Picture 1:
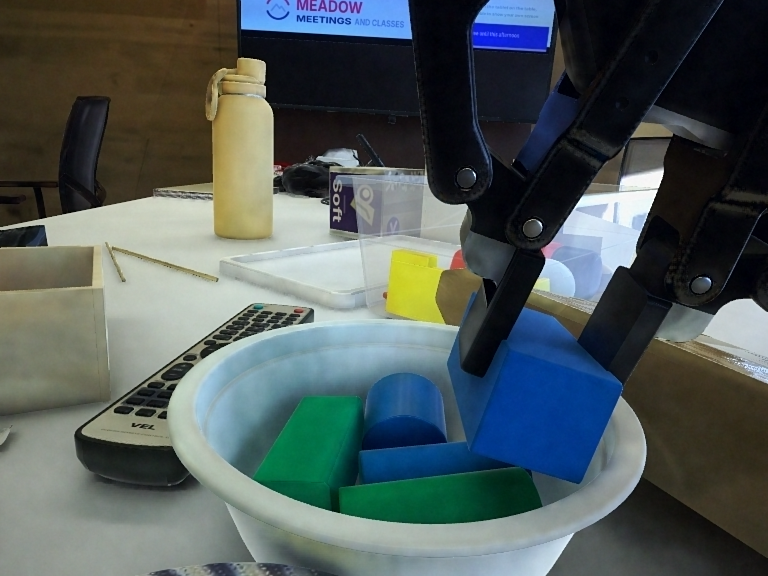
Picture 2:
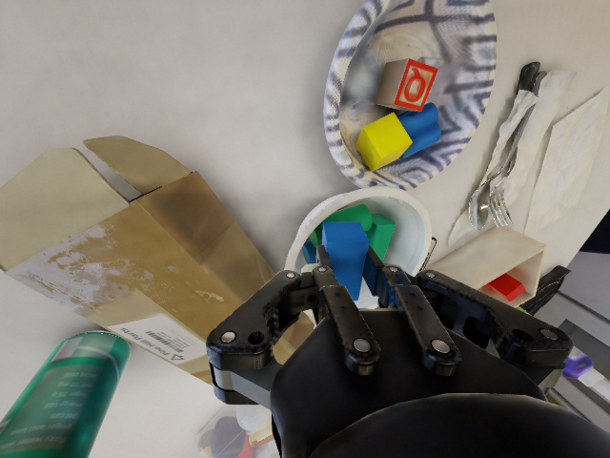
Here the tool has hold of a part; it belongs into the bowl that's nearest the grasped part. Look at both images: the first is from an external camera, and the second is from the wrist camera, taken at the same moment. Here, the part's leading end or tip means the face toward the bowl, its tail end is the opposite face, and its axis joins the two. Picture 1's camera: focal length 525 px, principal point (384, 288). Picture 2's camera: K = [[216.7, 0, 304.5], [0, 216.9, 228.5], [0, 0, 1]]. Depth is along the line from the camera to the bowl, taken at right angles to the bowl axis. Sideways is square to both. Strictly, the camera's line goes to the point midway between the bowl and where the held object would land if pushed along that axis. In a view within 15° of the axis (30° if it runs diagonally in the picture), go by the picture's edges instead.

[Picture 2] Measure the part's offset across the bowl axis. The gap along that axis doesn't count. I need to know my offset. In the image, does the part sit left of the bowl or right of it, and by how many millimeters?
Left of it, 10.7 mm
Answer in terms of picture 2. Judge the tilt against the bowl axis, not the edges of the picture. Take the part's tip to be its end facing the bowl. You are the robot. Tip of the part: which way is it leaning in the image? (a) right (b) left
a
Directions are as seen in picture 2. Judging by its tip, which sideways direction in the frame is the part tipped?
Right
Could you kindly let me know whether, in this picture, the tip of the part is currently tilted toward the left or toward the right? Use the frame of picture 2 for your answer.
The tip is tilted toward the right.
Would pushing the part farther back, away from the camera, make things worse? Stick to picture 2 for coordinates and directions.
No
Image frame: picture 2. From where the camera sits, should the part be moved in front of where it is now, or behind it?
behind
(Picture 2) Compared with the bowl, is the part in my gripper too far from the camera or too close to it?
It's too close to the camera.
